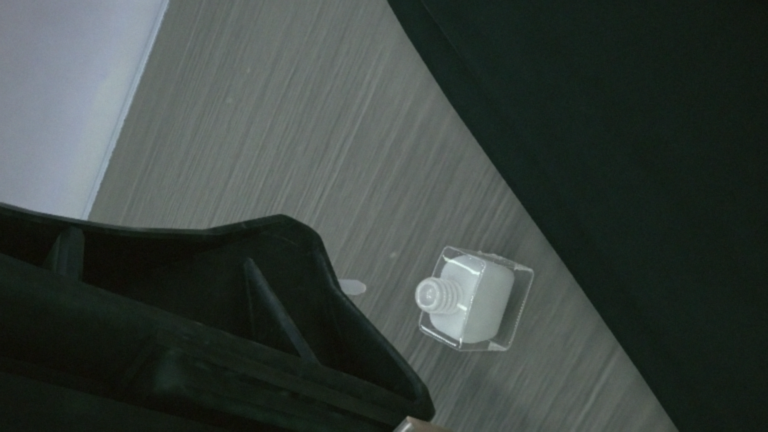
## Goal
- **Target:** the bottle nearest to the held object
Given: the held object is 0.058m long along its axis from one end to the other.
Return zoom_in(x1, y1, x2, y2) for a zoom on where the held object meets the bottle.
zoom_in(280, 200, 470, 390)
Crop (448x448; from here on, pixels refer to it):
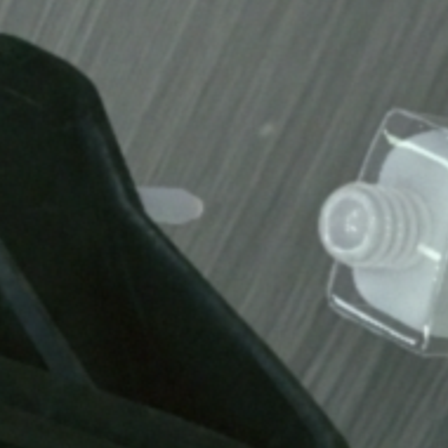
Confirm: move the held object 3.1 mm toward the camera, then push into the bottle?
Not yet. That move goes the wrong way. Swing the held object's rear end 3° away from the camera, pivoting on its leading end. Move the held object 3.1 mm away from the camera. Then guide it straight in.
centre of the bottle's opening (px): [345, 223]
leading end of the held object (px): [196, 207]
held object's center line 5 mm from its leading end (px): [169, 205]
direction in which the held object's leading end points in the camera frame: [0.64, 0.14, 0.76]
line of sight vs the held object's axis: 41°
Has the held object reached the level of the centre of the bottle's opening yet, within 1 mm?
no
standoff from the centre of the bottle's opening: 32.6 mm
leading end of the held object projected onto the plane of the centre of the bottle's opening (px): [362, 223]
